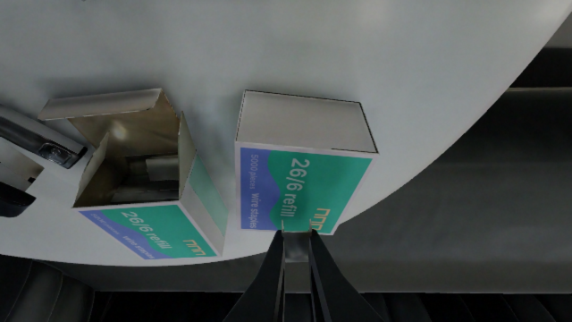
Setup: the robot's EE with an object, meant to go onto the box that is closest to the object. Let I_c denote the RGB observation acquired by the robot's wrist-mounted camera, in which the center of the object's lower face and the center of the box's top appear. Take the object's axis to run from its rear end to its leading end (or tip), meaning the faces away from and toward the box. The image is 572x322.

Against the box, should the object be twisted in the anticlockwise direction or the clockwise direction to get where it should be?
clockwise
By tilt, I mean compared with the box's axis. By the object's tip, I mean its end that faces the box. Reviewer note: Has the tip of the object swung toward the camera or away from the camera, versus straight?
The tip has swung 2° away from the camera.
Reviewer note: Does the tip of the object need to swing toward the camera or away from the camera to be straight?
The tip needs to swing 2° toward the camera.
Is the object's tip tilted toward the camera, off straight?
No.
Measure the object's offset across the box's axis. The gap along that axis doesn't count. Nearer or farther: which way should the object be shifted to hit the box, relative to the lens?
Nearer
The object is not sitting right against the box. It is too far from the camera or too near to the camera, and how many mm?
Too far from the camera, by 14.4 mm.
